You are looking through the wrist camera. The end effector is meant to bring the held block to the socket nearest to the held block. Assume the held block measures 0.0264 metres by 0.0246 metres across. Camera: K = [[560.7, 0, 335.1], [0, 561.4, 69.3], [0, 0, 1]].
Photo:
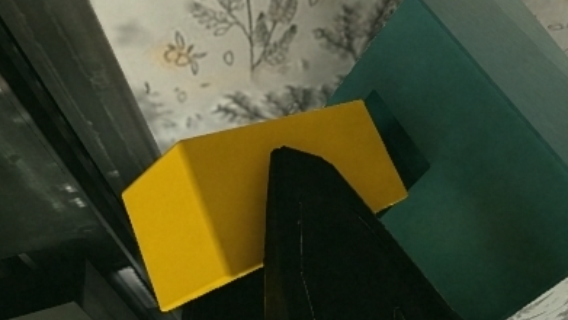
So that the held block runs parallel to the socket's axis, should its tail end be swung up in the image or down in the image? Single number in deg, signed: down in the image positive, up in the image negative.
-4
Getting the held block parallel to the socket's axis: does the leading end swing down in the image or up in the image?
down
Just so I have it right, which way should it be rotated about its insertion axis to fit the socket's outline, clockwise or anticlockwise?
Anticlockwise
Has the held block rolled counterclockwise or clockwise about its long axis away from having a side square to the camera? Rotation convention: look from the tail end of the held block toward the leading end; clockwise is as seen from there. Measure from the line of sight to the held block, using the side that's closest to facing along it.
counterclockwise
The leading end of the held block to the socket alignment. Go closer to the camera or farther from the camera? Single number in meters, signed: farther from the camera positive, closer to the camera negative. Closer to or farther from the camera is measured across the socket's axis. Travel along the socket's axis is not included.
+0.0044
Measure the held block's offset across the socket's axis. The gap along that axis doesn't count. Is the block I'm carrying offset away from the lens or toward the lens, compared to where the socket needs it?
It's offset toward the lens.
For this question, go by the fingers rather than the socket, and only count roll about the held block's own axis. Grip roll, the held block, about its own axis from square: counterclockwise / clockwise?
clockwise
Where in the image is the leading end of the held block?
(350, 167)
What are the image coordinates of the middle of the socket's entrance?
(372, 158)
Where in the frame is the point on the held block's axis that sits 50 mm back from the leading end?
(168, 231)
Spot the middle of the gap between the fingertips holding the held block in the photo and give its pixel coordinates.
(297, 195)
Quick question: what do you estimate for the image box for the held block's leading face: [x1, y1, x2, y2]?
[299, 98, 410, 230]
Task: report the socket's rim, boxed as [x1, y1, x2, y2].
[323, 88, 431, 228]
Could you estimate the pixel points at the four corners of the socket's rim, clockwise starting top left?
(374, 88), (431, 166), (370, 228), (323, 152)
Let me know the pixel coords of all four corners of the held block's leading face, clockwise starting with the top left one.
(299, 142), (363, 98), (410, 195), (338, 230)
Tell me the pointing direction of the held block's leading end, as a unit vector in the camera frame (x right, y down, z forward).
[0.67, -0.10, 0.73]
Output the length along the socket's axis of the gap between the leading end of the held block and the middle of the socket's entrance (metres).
0.0133 m
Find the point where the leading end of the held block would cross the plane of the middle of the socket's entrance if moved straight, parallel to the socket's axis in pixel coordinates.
(385, 159)
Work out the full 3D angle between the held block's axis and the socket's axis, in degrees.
4°
